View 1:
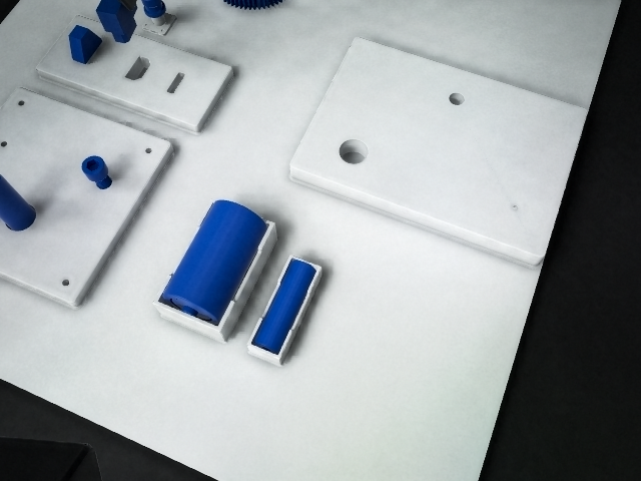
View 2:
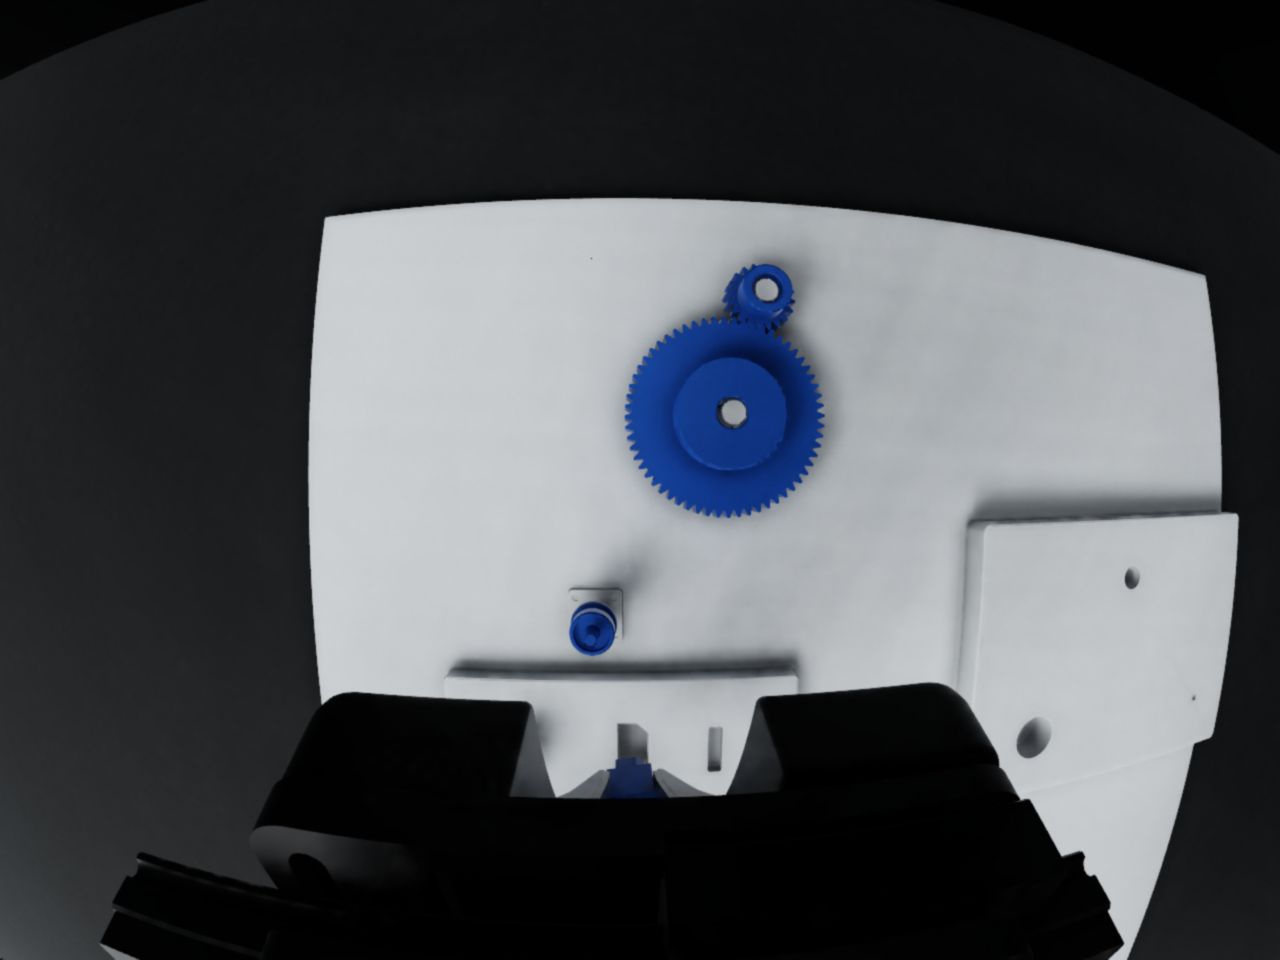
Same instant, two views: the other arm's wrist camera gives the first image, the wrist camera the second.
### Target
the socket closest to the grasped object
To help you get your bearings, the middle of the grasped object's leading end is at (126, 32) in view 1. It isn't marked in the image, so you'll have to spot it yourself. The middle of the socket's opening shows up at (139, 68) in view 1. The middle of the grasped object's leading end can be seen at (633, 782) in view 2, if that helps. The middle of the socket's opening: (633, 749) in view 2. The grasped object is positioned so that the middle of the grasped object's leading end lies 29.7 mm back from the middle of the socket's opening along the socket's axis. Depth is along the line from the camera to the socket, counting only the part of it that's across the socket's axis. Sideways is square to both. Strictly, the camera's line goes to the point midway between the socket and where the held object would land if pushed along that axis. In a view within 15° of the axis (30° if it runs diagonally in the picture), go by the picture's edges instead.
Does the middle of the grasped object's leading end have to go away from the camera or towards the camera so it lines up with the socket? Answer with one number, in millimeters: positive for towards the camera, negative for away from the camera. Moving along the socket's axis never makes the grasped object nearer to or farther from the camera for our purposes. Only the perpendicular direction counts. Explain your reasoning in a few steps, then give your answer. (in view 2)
View 2: leading end at (633, 782), socket at (633, 749)
View 1: leading end at (126, 32), socket at (139, 68)
Let g be the gap along the axis, d the offset away from view 2's camera, and s the offset to the right in view 2
s ≈ -0.1 mm
In view 2 it looks 9.8 mm out along the axis: 0.4 g + 0.91 d = 9.8
In view 1 it looks 21.5 mm out along the axis: 0.68 g - 0.51 d - 0.53 s = 21.5
Solving: g = 29.8 mm, d = -2.3 mm
Answer: -2.3
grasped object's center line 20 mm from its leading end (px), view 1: (116, 6)
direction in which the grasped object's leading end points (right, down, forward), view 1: [0.01, 0.40, 0.91]
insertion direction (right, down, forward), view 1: [0.01, 0.42, 0.91]
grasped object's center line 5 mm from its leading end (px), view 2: (634, 790)
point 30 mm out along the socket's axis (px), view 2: (634, 790)
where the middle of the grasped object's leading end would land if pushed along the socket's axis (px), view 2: (632, 742)
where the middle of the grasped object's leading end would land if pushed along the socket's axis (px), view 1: (140, 65)
